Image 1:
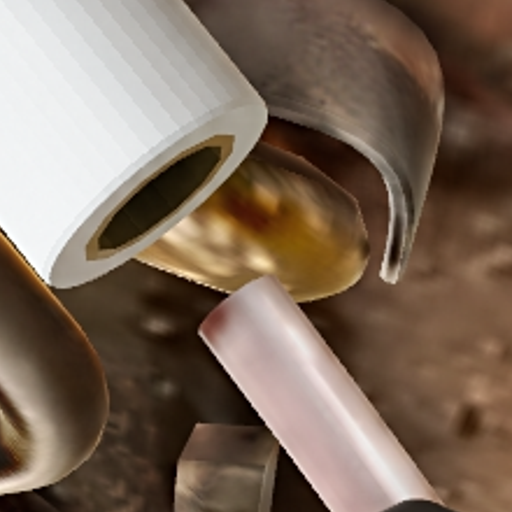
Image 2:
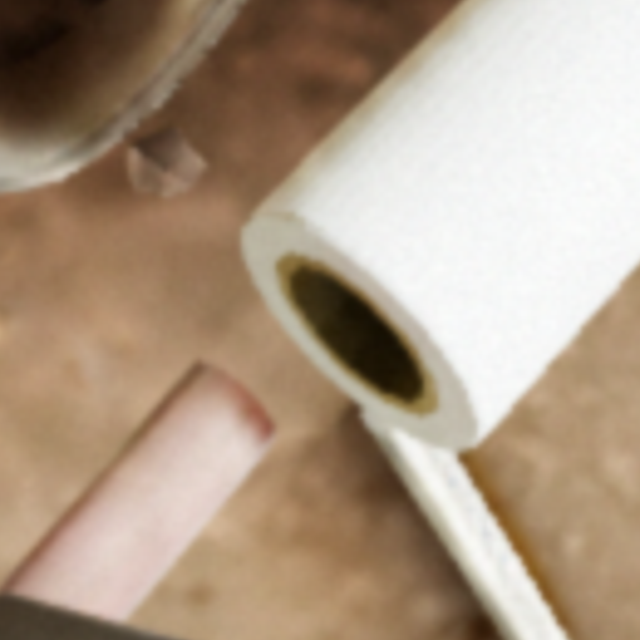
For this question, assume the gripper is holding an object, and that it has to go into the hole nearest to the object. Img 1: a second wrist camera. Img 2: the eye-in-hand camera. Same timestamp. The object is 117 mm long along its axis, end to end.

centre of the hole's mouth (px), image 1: (159, 198)
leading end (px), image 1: (236, 304)
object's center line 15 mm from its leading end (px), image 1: (343, 449)
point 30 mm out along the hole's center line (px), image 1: (391, 486)
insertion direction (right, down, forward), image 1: [-0.63, -0.78, 0.03]
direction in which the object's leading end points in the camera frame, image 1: [-0.59, -0.80, 0.08]
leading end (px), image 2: (233, 401)
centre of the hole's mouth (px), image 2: (356, 334)
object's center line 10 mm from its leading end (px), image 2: (143, 506)
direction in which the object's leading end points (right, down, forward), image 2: [0.64, -0.60, 0.48]
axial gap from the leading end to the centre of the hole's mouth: 10 mm
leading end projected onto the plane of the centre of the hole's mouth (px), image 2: (326, 303)
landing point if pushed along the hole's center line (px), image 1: (160, 209)
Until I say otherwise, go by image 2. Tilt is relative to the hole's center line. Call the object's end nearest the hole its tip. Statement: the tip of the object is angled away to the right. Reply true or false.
false
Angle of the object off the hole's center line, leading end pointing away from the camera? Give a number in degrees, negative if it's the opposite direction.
3
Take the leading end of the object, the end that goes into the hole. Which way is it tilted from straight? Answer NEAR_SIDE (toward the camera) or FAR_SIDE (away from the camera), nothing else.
FAR_SIDE
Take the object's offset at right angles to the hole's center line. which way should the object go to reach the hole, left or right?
right
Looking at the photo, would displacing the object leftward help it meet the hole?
No
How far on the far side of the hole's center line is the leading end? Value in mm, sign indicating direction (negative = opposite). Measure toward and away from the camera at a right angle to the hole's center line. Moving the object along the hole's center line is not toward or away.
0
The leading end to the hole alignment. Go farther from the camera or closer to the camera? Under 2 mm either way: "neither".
neither
